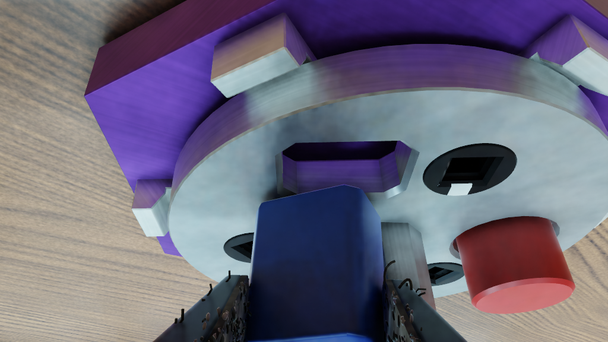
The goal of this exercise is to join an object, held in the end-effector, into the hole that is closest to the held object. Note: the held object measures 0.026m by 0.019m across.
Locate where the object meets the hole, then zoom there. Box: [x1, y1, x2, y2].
[140, 2, 480, 342]
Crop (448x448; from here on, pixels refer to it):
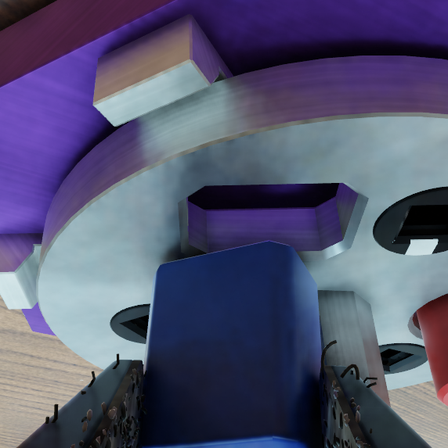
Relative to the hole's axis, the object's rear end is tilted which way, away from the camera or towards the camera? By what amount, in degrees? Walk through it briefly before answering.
Leading end at (235, 275)
20 mm back along its center line: (233, 384)
If it were straight, that would be at (242, 384)
The difference has a component of 0.8 px towards the camera
At about 2.18 px/mm, that's 0.8 / 2.18 = 0.4 mm
Its rear end leans asin(0.4 / 20) = 1° that way, so its leading end points away from the camera
Answer: 1° towards
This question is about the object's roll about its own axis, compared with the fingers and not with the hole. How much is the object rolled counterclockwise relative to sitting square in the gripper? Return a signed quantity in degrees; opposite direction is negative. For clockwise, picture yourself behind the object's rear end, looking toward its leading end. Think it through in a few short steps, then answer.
Across its leading end, its midline runs from (171, 288) to (305, 261)
Square in the fingers, that would run from (162, 273) to (308, 277)
So it's rolled about 24° counterclockwise
Answer: 24
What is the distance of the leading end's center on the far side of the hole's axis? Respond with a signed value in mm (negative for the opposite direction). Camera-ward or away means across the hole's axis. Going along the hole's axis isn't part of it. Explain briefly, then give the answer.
Leading end at (235, 275), hole at (269, 226)
Gap along the axis ≈ 2.5 mm
Pushed straight in, it lands at (234, 263)
Its miss has a component of 33.8 px away from the camera
Scale that way ≈ 3.07 px/mm
Offset = 33.8 / 3.07 = 11.0 mm
Answer: 11.0
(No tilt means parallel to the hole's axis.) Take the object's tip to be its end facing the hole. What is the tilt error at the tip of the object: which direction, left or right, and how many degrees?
Right, 4°
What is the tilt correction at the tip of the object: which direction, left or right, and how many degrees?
Left, 4°
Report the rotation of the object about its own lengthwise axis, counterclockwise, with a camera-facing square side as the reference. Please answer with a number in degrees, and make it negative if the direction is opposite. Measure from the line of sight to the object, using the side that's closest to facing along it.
24
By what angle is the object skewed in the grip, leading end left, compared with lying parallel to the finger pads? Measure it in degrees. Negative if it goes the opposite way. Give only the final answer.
0
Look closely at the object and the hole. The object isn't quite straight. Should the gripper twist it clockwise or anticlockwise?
clockwise
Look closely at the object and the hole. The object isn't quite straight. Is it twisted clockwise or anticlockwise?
anticlockwise
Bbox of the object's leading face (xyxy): [145, 232, 321, 310]
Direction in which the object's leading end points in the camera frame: [0.04, -0.82, 0.58]
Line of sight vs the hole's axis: 56°
